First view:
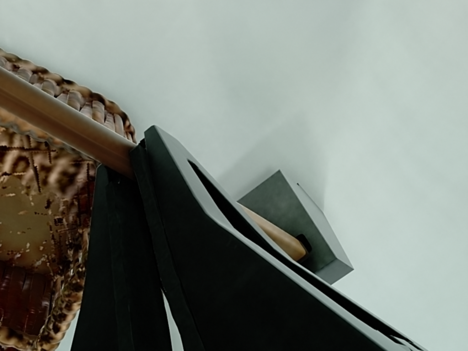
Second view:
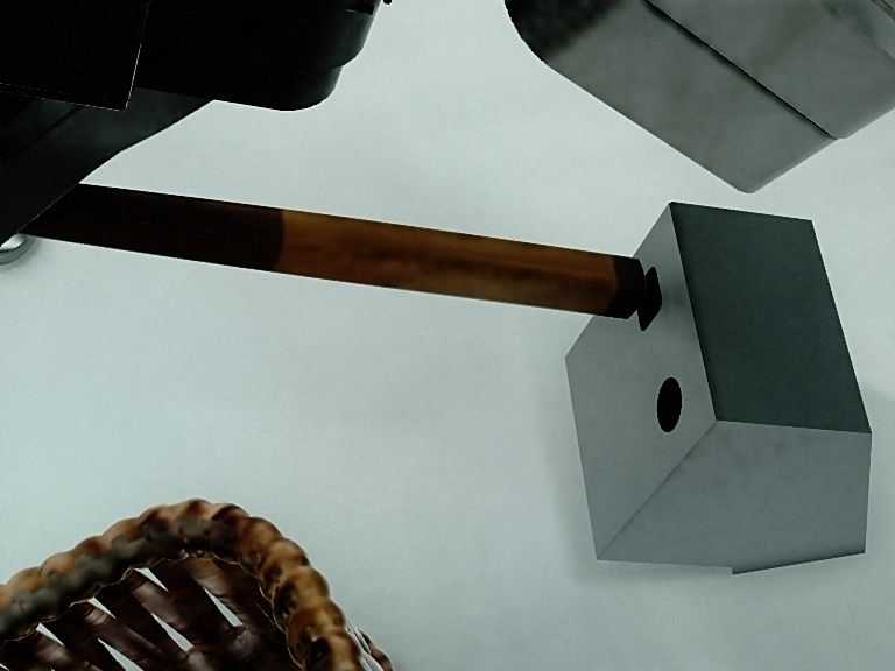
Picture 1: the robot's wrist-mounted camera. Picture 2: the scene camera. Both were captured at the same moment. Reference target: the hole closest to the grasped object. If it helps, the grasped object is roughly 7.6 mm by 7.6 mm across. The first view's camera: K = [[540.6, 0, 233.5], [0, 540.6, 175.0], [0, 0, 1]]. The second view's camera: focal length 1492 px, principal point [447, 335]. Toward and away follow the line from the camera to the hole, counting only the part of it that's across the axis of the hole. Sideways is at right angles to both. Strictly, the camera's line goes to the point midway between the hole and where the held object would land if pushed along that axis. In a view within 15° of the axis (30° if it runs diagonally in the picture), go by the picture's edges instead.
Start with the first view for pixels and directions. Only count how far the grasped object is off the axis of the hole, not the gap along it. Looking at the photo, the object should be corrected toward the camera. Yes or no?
No

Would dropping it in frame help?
No

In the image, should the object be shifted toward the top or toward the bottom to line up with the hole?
Toward the top
